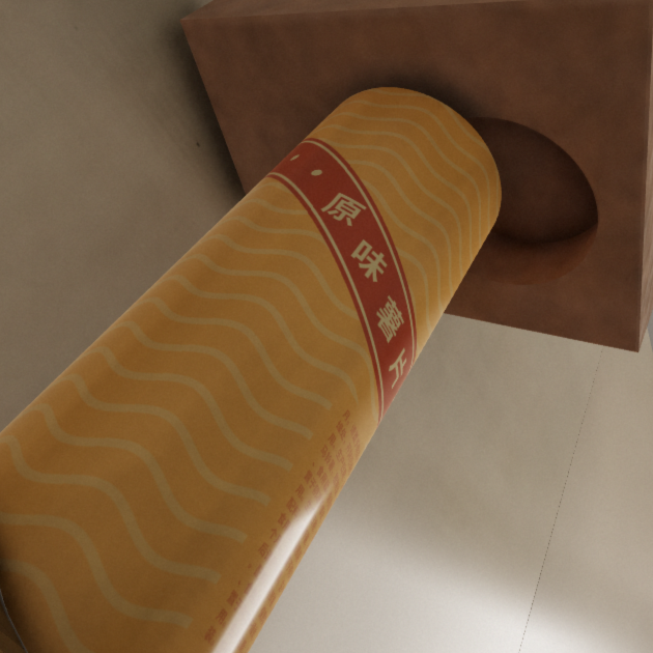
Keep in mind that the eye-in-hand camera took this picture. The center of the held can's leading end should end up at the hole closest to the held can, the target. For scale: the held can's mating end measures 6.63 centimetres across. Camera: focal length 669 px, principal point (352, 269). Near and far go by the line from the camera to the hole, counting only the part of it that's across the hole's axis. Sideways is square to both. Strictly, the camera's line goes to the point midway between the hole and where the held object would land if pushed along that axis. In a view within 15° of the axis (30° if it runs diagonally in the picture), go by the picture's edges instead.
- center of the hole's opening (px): (495, 207)
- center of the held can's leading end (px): (406, 178)
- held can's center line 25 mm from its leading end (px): (373, 220)
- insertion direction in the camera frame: [0.49, -0.62, 0.62]
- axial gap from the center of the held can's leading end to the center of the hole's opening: 8.0 mm
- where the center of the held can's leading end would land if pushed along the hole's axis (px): (416, 166)
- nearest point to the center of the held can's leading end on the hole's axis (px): (486, 221)
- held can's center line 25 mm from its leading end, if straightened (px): (371, 220)
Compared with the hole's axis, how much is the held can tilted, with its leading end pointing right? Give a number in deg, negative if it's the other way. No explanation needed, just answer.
-1
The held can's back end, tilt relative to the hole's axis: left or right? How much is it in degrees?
right, 1 degree
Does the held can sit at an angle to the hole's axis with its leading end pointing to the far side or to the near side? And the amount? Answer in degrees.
far side, 1 degree
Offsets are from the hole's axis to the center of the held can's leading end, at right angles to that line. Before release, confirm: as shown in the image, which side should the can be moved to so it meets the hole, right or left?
Right
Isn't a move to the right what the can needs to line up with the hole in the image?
Yes
